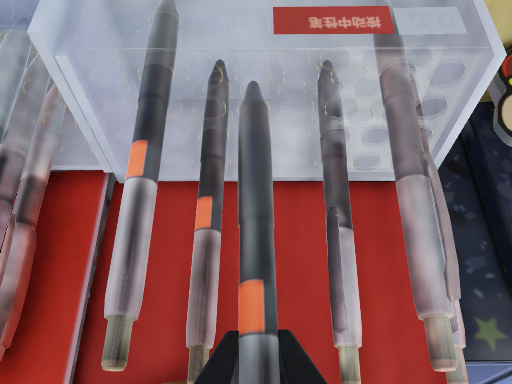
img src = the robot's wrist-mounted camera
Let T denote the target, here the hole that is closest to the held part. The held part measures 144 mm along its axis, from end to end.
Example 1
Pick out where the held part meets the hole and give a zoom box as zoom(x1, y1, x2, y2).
zoom(190, 30, 310, 150)
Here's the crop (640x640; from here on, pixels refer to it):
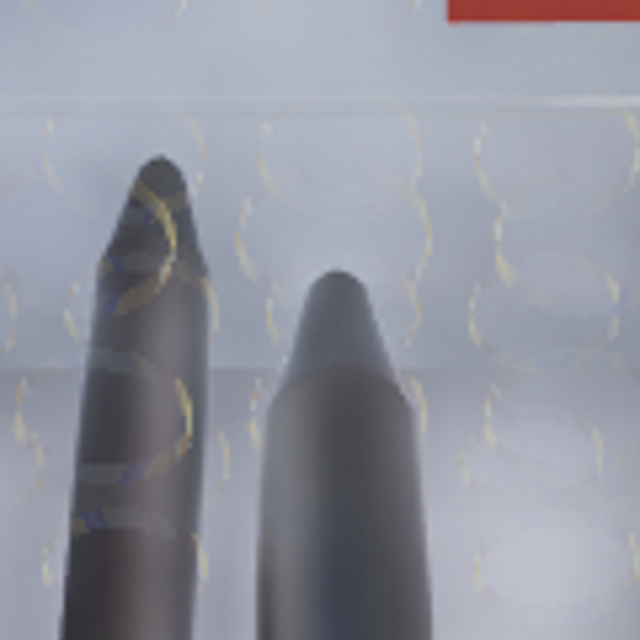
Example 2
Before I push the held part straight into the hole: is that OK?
Yes. It's lined up and straight, so push it straight in.
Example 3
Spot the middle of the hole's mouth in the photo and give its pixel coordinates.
(334, 248)
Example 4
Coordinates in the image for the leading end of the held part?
(336, 282)
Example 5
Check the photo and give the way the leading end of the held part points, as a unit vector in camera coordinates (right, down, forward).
[-0.02, -0.84, 0.54]
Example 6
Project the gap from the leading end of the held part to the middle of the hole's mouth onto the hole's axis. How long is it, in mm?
1.4 mm
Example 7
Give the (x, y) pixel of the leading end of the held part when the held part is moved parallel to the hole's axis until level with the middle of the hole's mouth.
(337, 267)
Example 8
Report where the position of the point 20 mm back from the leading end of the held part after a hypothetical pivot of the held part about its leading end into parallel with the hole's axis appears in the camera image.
(334, 508)
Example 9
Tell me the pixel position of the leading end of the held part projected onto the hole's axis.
(333, 263)
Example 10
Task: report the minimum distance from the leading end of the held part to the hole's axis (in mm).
1.7
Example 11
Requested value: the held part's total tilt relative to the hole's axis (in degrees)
1
